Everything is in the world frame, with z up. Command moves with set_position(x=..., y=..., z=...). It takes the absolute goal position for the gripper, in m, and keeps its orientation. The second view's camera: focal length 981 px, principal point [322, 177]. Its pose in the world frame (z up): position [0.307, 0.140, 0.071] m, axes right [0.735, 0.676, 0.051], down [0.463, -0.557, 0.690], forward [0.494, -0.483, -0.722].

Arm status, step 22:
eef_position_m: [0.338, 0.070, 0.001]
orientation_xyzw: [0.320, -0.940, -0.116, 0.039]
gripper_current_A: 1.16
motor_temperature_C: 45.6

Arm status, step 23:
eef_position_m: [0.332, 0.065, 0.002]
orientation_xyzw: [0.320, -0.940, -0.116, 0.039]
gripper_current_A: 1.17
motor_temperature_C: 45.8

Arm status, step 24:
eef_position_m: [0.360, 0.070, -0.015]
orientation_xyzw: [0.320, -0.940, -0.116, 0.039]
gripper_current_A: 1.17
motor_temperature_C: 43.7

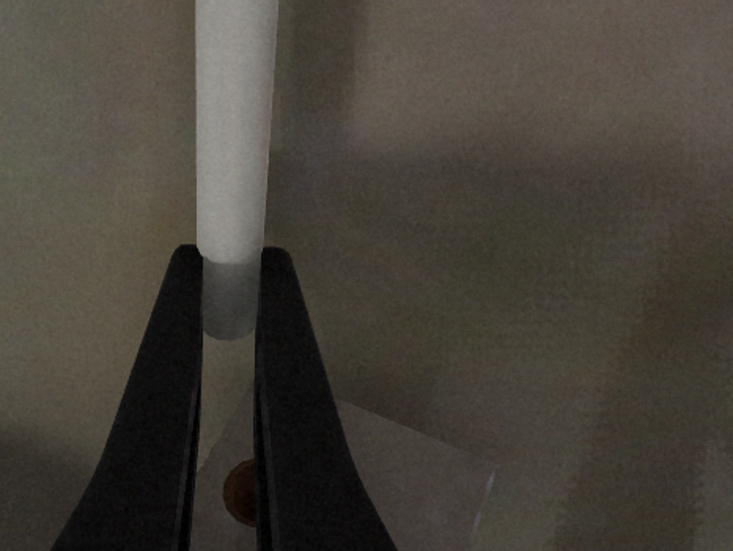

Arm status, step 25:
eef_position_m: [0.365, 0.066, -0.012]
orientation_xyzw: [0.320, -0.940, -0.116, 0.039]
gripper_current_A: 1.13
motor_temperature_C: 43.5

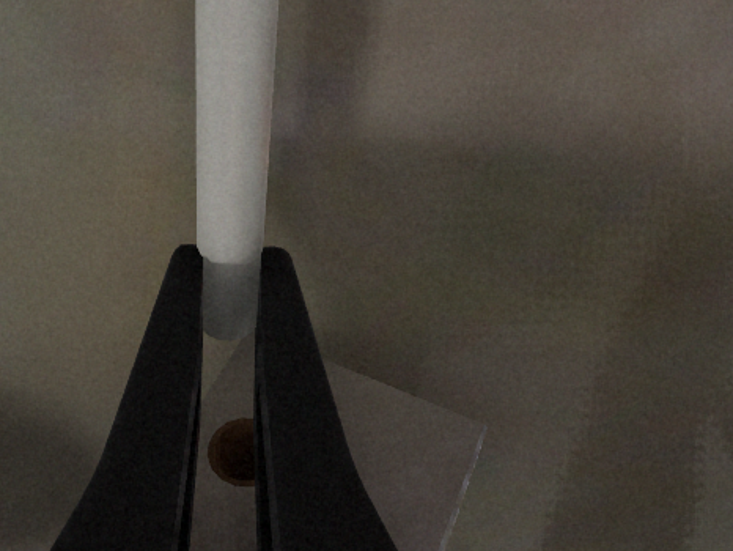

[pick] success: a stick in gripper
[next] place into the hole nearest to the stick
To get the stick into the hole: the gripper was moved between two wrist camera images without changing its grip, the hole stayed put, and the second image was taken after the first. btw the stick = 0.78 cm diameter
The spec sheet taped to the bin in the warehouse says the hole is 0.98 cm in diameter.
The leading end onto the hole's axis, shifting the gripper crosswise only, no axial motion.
set_position(x=0.367, y=0.068, z=-0.012)
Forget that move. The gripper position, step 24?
[0.360, 0.070, -0.015]
